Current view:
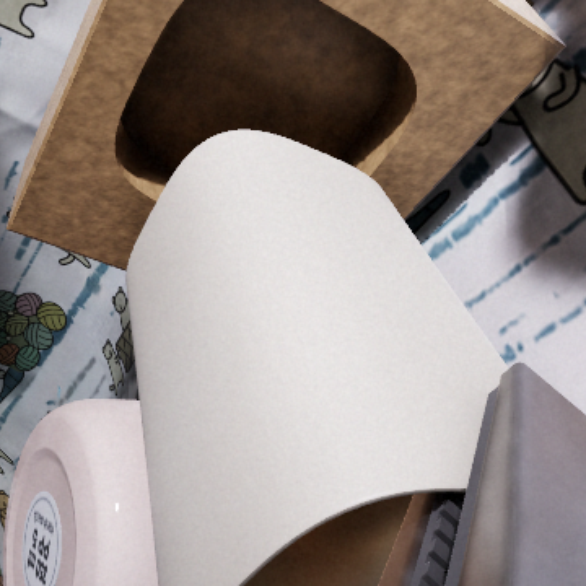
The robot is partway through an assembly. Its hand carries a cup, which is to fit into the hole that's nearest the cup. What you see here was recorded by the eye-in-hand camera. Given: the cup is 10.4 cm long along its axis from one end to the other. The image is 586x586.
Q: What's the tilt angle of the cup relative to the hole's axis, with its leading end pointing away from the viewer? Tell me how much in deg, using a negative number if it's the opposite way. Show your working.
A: If it were straight, the cup would be seen about 41° from end-on
It's seen about 40° from end-on
Its tail end leans 41 - 40 = 1° toward the viewer, so its leading end points away from the viewer
Answer: +1
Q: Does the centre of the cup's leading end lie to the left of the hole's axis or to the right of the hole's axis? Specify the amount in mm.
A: 6.3 mm left
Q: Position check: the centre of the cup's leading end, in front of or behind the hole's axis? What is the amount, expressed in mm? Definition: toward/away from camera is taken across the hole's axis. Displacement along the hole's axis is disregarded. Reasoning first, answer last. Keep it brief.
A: Leading end at (255, 242), hole at (263, 129)
Gap along the axis ≈ 7.9 mm
Pushed straight in, it lands at (253, 224)
Its miss has a component of 93.0 px away from the viewer
Scale that way ≈ 2.96 px/mm
Offset = 93.0 / 2.96 = 31.4 mm
Answer: 31.4 mm behind
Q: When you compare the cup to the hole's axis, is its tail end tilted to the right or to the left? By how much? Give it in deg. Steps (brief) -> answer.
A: Leading end at (255, 242)
50 mm back along its center line: (305, 374)
If it were straight, that would be at (272, 384)
The difference has a component of 33.6 px to the right
At about 4.33 px/mm, that's 33.6 / 4.33 = 7.8 mm
Its tail end leans asin(7.8 / 50) = 9° that way, so its leading end points to the left
Answer: 9 degrees right
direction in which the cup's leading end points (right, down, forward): [-0.21, -0.66, 0.72]
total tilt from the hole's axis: 9 degrees
